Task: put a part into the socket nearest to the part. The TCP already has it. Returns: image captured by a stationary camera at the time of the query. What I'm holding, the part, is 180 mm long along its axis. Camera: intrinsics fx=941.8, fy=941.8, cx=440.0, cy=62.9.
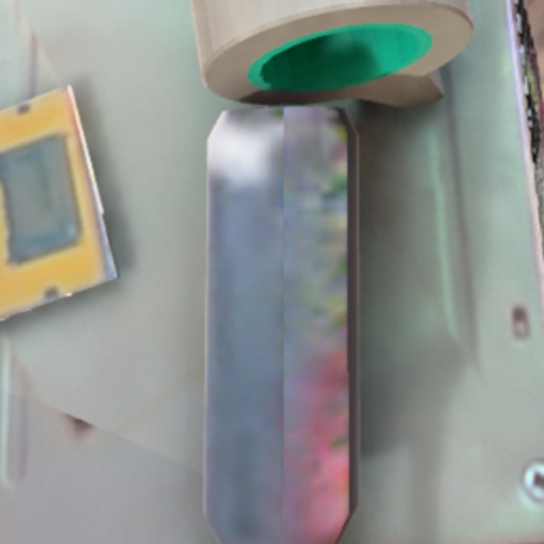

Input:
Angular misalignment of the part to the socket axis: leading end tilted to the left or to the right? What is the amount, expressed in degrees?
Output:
9.5° right
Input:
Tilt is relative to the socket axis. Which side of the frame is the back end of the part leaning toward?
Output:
Left
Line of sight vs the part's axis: 86.2°
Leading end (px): (284, 104)
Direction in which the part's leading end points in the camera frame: [-0.03, -0.99, 0.11]
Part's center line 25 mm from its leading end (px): (286, 274)
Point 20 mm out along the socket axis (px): (368, 198)
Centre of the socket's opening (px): (341, 60)
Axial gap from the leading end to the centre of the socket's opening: 1.8 mm
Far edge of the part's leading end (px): (289, 107)
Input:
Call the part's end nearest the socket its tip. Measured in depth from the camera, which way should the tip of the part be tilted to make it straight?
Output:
Away from the camera
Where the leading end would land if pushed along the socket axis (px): (282, 93)
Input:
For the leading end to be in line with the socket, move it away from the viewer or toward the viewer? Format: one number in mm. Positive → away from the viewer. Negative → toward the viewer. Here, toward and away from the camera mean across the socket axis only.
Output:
-9.8
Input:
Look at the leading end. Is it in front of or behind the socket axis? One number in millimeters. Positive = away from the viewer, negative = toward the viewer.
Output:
9.8
